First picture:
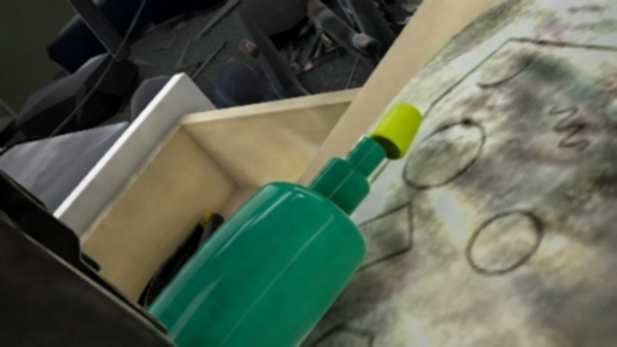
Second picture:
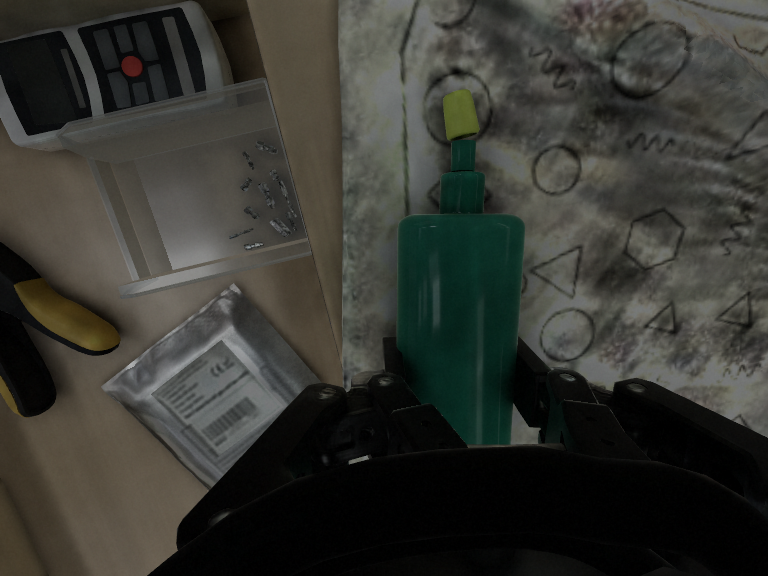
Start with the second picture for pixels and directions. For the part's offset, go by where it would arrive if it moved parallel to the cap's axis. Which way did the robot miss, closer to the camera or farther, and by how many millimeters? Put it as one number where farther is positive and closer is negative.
-3 mm
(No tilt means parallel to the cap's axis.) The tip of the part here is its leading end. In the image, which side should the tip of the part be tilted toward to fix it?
Left
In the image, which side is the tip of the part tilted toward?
Right
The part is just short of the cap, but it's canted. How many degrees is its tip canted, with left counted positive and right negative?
-12°
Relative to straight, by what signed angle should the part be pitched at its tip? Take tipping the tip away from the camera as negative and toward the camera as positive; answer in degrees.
+4°
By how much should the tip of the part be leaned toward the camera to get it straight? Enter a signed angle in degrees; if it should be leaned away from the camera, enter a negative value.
4°
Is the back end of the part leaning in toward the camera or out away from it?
toward
